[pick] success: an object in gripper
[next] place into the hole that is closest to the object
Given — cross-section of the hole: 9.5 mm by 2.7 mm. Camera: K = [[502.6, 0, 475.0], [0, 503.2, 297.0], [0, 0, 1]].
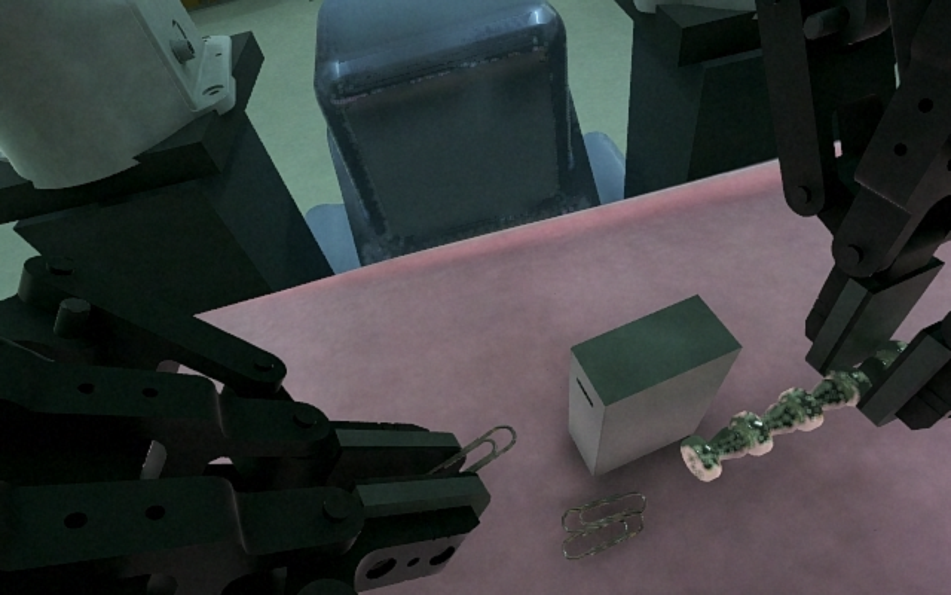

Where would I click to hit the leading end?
(514, 429)
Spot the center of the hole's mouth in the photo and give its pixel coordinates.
(584, 392)
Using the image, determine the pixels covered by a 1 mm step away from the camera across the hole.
0.8
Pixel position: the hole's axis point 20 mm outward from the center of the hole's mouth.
(518, 420)
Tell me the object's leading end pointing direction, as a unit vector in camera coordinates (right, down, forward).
[0.85, -0.50, 0.18]
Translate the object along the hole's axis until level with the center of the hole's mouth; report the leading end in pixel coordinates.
(592, 396)
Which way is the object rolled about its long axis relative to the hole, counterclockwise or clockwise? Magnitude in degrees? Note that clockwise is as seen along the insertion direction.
counterclockwise, 15°
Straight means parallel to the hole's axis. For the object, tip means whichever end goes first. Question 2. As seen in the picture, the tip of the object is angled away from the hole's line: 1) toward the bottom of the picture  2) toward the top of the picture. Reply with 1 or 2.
2
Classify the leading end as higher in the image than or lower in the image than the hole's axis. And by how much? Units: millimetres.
lower, 1.7 mm
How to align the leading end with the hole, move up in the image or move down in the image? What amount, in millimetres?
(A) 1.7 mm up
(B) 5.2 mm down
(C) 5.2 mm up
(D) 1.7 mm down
A
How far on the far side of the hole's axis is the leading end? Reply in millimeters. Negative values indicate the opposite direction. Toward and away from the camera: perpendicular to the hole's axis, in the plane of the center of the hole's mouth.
-6.2
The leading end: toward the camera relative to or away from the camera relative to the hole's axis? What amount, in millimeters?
toward, 6.2 mm
